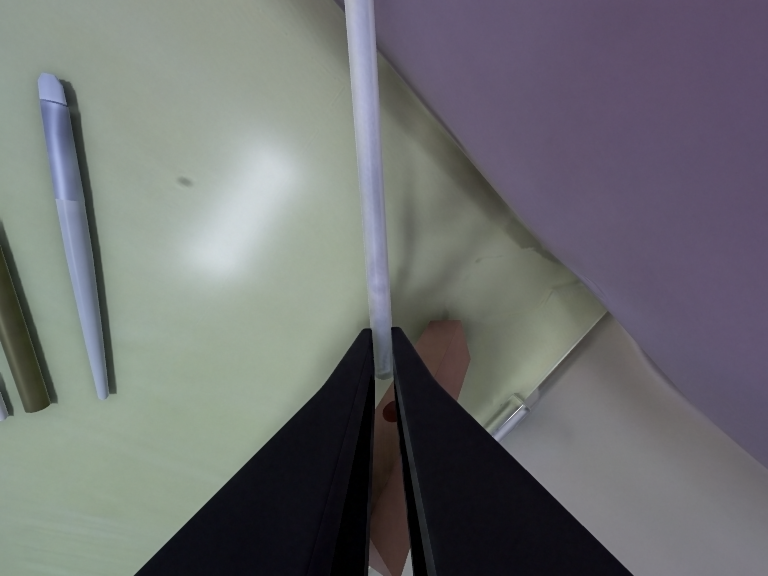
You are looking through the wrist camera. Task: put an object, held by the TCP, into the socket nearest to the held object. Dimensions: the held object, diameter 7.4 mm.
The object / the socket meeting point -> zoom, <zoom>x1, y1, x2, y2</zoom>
<zoom>320, 300, 500, 480</zoom>
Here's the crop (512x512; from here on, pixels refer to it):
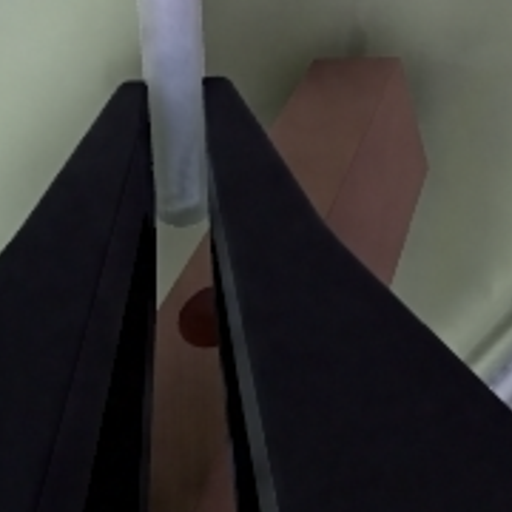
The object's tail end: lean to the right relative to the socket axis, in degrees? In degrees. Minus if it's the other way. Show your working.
Leading end at [183, 216]
20 mm back along its center line: [173, 71]
If it were straight, that would be at [130, 85]
The difference has a component of 45.4 px to the right
At about 8.33 px/mm, that's 45.4 / 8.33 = 5.5 mm
Its tail end leans asin(5.5 / 20) = 16° that way, so its leading end points to the left
=> 16
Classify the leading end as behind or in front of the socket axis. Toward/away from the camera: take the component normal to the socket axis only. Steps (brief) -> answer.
Leading end at [183, 216], socket at [214, 314]
Gap along the axis ≈ 20.1 mm
Pushed straight in, it lands at [230, 331]
Its miss has a component of 22.1 px toward the viewer
Scale that way ≈ 5.57 px/mm
Offset = 22.1 / 5.57 = 4.0 mm
=> in front
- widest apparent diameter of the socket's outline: 78 px
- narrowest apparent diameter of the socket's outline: 58 px
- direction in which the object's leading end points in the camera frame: [0.06, 0.97, 0.25]
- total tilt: 16°
